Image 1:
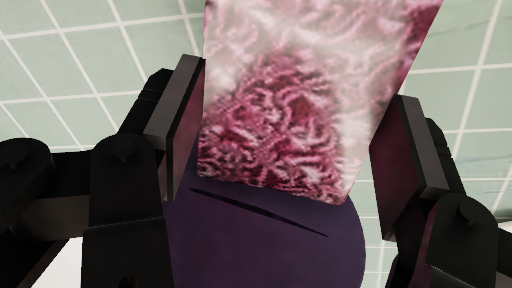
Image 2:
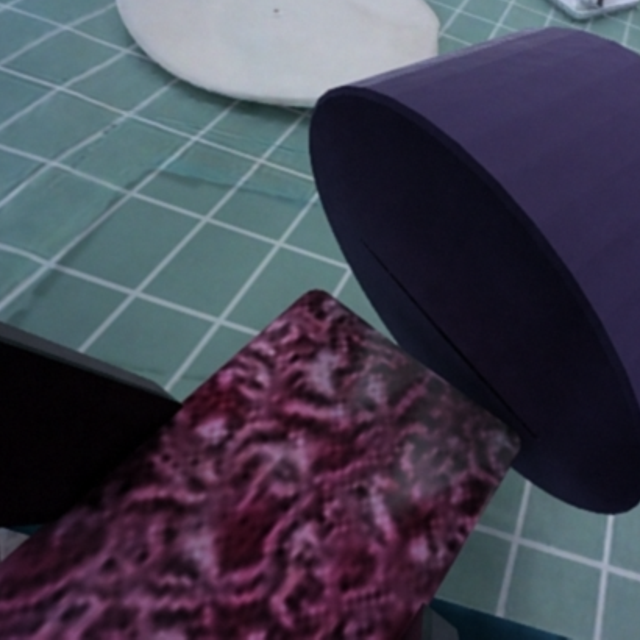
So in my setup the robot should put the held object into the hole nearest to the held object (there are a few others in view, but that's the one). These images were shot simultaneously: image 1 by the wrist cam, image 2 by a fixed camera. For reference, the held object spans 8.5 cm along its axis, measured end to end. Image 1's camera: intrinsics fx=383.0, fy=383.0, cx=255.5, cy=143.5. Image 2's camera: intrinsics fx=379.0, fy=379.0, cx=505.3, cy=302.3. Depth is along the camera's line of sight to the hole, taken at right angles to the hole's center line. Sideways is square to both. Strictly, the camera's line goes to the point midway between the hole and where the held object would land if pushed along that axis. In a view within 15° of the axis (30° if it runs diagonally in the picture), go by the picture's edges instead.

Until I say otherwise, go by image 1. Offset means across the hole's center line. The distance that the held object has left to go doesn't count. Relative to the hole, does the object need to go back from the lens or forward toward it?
Forward toward the lens, 6.1 mm.

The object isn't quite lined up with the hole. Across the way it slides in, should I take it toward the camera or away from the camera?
toward

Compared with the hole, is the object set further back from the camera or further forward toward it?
Further back

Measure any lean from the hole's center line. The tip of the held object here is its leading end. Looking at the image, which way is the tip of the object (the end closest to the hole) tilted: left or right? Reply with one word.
right

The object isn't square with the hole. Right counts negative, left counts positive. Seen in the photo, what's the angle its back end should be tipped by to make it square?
-13°
